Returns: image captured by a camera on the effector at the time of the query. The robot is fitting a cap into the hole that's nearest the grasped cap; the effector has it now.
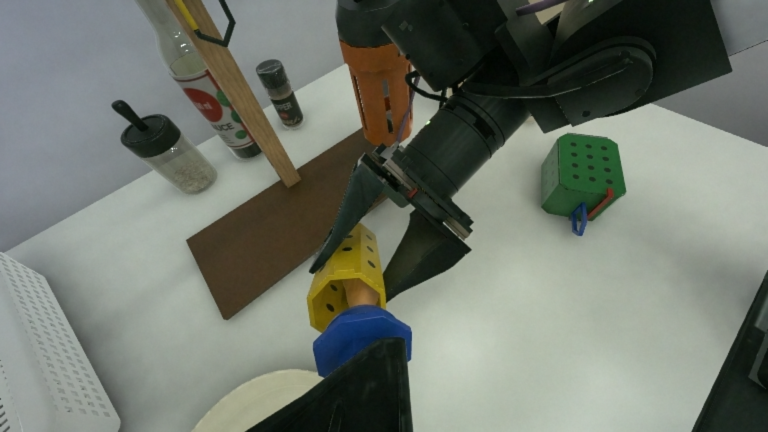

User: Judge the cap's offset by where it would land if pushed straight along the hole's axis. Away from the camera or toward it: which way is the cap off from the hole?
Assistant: toward
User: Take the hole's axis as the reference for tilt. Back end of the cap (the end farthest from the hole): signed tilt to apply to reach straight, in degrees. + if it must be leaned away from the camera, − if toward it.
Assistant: -10°
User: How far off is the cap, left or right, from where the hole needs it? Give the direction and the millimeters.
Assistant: 8.4 mm right
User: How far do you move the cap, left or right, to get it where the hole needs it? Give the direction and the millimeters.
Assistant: 8.4 mm left
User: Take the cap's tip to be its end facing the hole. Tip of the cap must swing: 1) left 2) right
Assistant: 2
